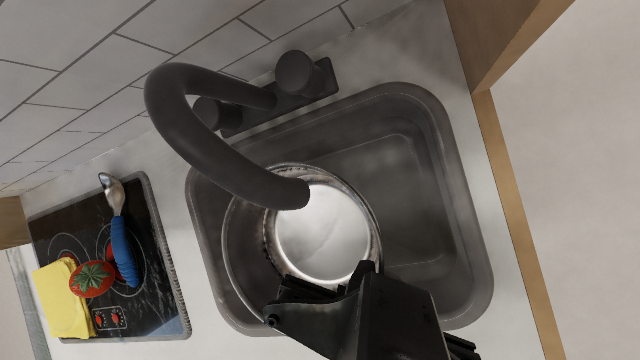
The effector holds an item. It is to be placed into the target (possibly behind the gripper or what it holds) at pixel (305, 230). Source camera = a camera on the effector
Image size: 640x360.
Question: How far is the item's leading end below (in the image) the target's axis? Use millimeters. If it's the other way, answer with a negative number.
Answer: +0.8
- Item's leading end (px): [319, 233]
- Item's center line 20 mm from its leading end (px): [309, 241]
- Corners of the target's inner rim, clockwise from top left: [183, 172], [421, 81], [488, 318], [228, 330]
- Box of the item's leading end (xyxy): [273, 181, 372, 285]
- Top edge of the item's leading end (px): [319, 180]
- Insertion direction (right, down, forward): [0.38, -0.11, 0.92]
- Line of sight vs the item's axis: 27.7°
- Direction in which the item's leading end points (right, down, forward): [0.37, -0.10, 0.92]
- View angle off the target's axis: 30.2°
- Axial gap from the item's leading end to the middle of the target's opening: 0.3 mm
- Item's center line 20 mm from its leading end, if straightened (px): [309, 241]
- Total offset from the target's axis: 12.6 mm
